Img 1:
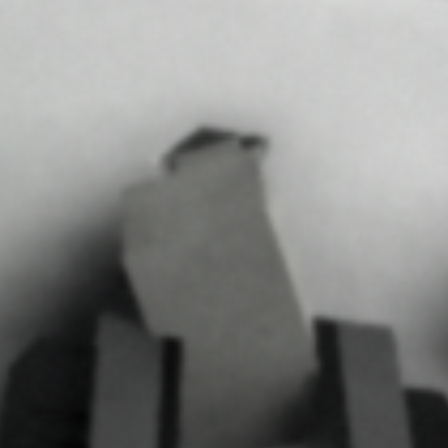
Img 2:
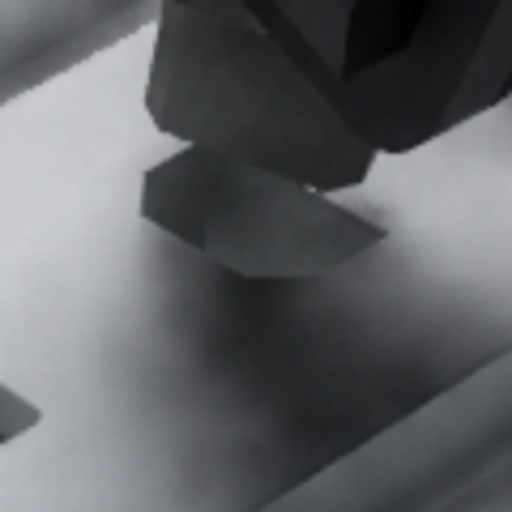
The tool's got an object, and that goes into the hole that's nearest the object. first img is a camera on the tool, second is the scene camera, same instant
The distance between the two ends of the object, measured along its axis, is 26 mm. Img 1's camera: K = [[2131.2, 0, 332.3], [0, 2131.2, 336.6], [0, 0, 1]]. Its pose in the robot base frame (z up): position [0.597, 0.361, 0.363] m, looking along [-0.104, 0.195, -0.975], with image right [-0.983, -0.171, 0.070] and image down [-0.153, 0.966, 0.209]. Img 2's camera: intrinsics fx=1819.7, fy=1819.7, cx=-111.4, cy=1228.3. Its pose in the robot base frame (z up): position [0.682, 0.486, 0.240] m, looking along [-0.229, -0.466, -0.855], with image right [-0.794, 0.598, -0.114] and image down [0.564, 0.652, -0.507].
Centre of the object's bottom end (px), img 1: [222, 229]
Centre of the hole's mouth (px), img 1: [199, 226]
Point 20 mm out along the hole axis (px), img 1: [201, 262]
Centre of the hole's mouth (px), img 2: [244, 212]
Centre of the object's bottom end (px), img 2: [261, 126]
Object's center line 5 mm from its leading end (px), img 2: [279, 56]
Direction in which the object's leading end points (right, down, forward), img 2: [-0.06, 0.38, 0.92]
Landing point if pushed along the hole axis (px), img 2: [257, 195]
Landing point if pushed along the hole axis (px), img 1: [221, 220]
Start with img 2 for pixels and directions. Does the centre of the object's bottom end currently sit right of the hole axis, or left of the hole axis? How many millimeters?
Right, 0.9 mm
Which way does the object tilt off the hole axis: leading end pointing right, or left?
Left
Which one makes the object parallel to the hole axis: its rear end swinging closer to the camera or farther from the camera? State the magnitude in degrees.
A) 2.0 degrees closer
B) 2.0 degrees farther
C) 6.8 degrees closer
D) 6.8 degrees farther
D
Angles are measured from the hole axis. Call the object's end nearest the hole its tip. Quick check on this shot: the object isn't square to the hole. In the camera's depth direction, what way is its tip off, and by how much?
Away from the camera, 6.8°
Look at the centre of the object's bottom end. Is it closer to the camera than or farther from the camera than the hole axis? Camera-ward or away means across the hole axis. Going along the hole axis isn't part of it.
Farther
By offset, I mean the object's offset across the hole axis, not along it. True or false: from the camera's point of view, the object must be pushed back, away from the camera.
False
